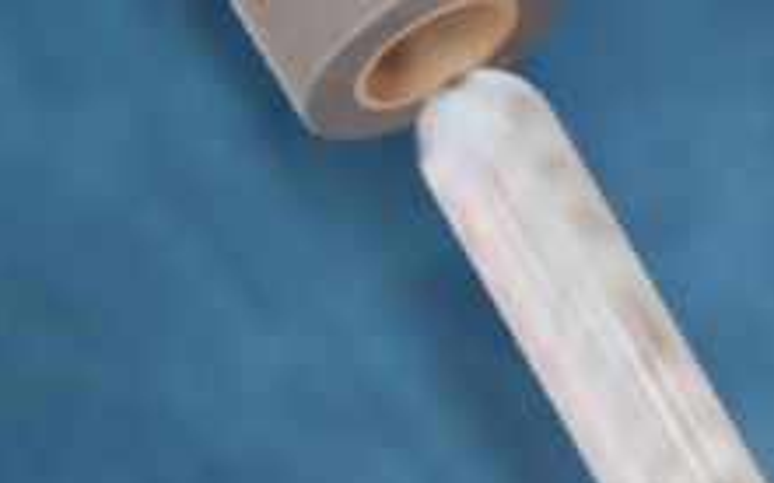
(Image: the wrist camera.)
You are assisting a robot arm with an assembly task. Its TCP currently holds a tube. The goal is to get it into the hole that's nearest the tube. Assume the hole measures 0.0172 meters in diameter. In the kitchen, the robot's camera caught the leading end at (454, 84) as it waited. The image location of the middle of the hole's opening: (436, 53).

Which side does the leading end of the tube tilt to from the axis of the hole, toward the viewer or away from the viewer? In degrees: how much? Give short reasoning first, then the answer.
If it were straight, the tube would be seen about 70° from end-on
It's seen about 65° from end-on
Its rear end leans 70 - 65 = 5° toward the viewer, so its leading end points away from the viewer
Answer: Away, 5°
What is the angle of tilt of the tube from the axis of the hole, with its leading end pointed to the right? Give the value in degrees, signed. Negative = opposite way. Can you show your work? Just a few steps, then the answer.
Leading end at (454, 84)
30 mm back along its center line: (593, 327)
If it were straight, that would be at (602, 328)
The difference has a component of 7.4 px to the left
At about 9.53 px/mm, that's 7.4 / 9.53 = 0.8 mm
Its rear end leans asin(0.8 / 30) = 2° that way, so its leading end points to the right
Answer: 2
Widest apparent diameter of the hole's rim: 161 px
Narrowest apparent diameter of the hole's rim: 63 px
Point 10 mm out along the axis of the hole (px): (485, 134)
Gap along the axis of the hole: 4.8 mm
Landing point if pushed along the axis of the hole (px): (430, 44)
